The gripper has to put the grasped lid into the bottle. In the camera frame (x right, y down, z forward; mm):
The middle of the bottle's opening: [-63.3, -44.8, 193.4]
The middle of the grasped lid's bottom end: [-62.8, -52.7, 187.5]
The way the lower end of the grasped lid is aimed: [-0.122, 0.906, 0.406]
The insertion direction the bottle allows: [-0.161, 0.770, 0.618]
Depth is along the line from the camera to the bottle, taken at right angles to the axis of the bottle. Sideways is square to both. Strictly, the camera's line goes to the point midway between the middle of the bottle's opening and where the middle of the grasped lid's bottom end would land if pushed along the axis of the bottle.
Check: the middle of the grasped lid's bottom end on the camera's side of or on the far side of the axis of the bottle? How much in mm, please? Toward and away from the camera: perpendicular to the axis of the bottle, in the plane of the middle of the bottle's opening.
1 mm to the far side

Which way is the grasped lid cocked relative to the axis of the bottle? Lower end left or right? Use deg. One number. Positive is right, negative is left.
-1.9

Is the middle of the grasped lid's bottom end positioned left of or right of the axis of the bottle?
Left

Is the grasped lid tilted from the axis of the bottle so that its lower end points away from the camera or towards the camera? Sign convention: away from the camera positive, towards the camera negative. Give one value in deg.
-14.5
